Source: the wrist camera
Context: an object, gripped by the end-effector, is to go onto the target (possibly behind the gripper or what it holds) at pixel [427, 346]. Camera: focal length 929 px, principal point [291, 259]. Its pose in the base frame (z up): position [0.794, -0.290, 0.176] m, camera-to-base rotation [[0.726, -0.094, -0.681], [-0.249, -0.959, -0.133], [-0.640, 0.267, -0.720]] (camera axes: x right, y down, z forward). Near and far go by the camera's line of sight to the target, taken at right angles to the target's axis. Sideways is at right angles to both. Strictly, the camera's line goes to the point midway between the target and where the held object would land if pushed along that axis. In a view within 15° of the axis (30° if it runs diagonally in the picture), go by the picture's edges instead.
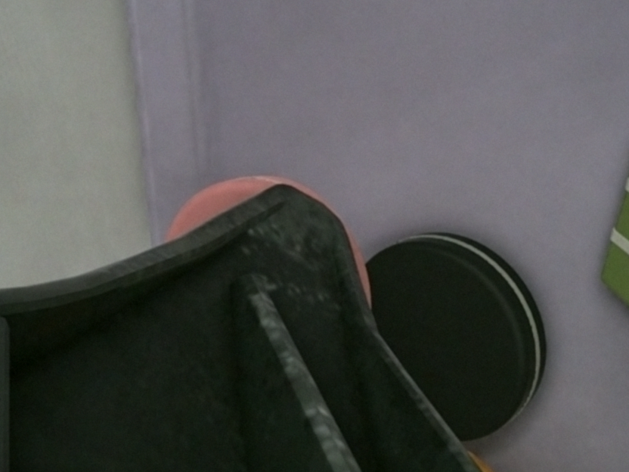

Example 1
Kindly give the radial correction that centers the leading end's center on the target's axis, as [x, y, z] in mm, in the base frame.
[5.0, -24.3, 0.0]
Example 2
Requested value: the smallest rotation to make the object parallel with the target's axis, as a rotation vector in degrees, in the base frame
[5, -4, 0]
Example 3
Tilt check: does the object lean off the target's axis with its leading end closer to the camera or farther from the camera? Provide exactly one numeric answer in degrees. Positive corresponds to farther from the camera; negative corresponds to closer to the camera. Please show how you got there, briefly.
Leading end at [277, 289]
10 mm back along its center line: [244, 300]
If it were straight, that would be at [242, 305]
The difference has a component of 3.5 px closer to the camera
At about 3.67 px/mm, that's 3.5 / 3.67 = 1.0 mm
Its rear end leans asin(1.0 / 10) = 6° that way, so its leading end points farther from the camera
Answer: 6
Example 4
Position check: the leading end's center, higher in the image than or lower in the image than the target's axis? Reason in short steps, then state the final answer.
Leading end at [277, 289], target at [427, 346]
Gap along the axis ≈ 35.7 mm
Pushed straight on, it lands at [382, 242]
Its miss has a component of 112.3 px up in the image
Scale that way ≈ 4.55 px/mm
Offset = 112.3 / 4.55 = 24.7 mm
Answer: Higher
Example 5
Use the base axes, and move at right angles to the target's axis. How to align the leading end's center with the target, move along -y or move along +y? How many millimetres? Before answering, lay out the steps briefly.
Move down in the image ≈ 24.7 mm, along [0.32, -0.95, 0.00]
Move farther from the camera ≈ 3.0 mm, along [-0.95, -0.32, 0.00]
y: 24.7 × -0.95 + 3.0 × -0.32 = -24.4 mm
Answer: -y, 24.4 mm
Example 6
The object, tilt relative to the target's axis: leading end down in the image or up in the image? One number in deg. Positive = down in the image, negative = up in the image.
3
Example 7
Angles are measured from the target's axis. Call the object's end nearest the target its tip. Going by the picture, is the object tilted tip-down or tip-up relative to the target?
tip-down
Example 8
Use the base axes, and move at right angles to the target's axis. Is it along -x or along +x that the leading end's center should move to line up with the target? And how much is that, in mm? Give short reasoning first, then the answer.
Move down in the image ≈ 24.7 mm, along [0.32, -0.95, 0.00]
Move farther from the camera ≈ 3.0 mm, along [-0.95, -0.32, 0.00]
x: 24.7 × 0.32 + 3.0 × -0.95 = 5.1 mm
Answer: +x, 5.1 mm
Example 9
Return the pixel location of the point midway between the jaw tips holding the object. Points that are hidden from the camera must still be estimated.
[181, 267]
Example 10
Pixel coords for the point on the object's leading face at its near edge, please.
[359, 240]
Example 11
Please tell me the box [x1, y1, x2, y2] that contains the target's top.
[342, 246, 524, 443]
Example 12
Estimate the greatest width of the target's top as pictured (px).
213 px
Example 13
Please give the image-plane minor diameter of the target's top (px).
164 px
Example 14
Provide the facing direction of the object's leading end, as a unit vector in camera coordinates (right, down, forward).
[0.60, -0.18, 0.78]
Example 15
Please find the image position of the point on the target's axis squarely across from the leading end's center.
[328, 408]
